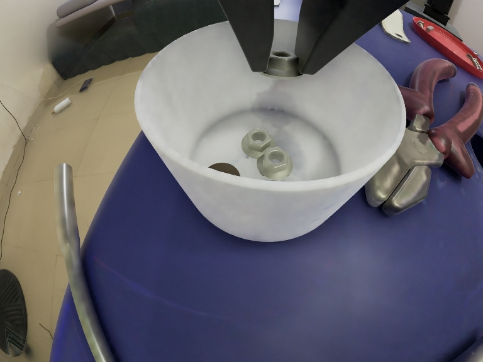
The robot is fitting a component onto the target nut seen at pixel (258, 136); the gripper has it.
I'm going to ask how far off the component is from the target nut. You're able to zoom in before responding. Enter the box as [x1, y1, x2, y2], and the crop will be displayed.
[200, 20, 330, 150]
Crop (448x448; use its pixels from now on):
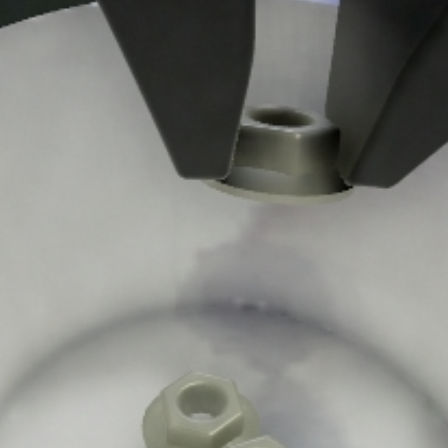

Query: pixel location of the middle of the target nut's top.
x=202, y=400

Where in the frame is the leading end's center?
x=276, y=175

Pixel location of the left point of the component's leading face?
x=194, y=169

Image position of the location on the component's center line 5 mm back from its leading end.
x=280, y=121

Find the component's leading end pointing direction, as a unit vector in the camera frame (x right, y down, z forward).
[0.00, 0.67, 0.74]

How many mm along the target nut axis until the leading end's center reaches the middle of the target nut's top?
29.5 mm

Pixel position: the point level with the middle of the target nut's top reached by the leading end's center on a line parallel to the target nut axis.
x=252, y=392

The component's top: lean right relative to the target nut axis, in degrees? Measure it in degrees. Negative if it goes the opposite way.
0

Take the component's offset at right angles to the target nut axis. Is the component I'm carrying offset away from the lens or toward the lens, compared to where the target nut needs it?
It's offset away from the lens.

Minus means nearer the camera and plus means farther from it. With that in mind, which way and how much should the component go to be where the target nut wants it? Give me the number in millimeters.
-1.9 mm

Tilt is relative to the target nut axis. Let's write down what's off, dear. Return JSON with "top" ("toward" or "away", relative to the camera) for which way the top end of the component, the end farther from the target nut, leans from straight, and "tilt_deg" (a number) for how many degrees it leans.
{"top": "away", "tilt_deg": 14}
